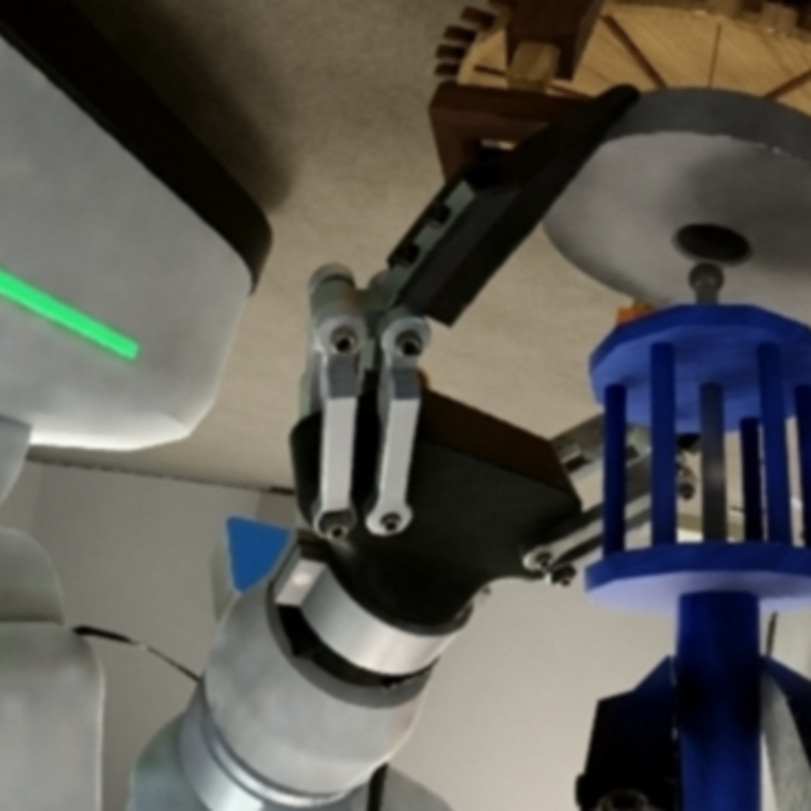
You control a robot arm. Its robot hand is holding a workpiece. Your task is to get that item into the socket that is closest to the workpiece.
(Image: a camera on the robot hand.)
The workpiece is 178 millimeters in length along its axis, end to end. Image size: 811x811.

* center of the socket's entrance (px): (712, 245)
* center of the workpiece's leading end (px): (705, 265)
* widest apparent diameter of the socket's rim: 77 px
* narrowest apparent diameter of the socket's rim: 38 px
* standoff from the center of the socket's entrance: 0.54 cm
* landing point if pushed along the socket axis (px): (709, 246)
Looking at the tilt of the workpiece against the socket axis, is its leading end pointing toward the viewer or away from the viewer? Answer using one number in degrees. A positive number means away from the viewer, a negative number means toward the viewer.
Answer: 8
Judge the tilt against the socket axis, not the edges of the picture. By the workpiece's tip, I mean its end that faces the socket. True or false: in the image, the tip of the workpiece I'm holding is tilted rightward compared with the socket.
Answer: False
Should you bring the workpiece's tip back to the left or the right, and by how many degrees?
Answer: The right, 11°
